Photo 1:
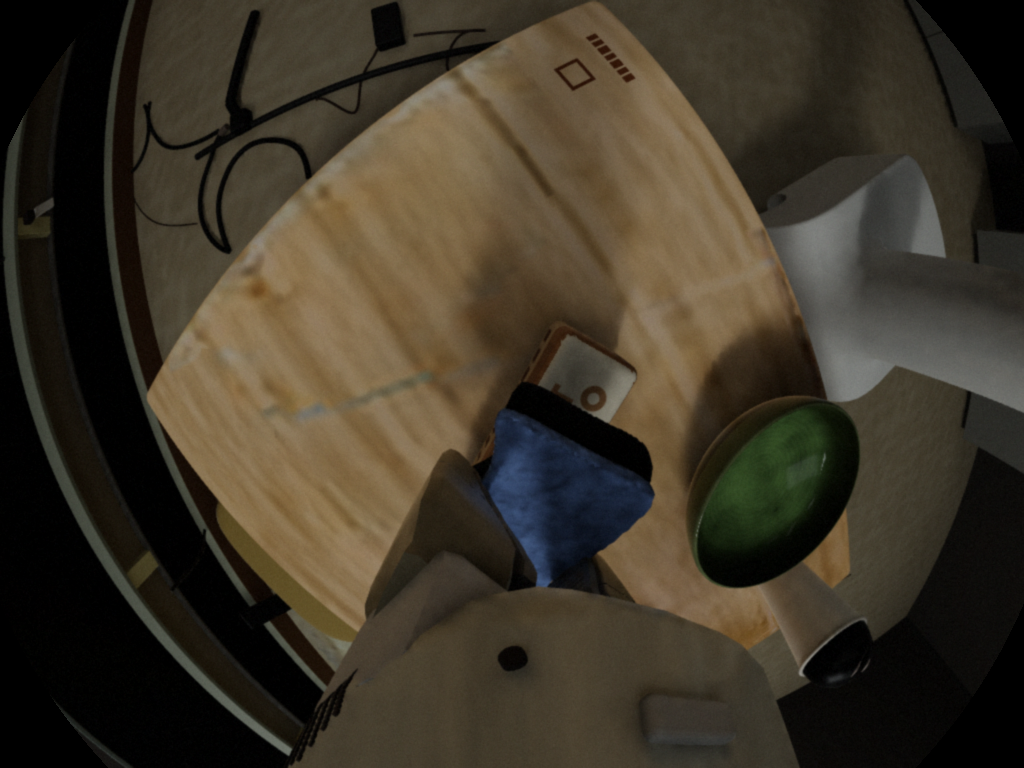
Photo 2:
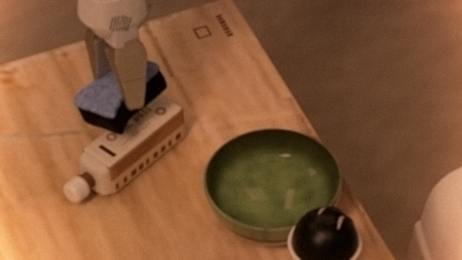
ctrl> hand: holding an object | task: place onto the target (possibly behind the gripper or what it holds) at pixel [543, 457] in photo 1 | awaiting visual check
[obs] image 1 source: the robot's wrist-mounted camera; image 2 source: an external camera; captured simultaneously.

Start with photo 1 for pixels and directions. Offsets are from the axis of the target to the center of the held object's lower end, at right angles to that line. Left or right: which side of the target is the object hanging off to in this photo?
left
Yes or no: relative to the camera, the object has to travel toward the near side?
No
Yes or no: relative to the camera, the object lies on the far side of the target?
No
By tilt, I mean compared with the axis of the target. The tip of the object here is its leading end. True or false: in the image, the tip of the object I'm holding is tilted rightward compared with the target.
True
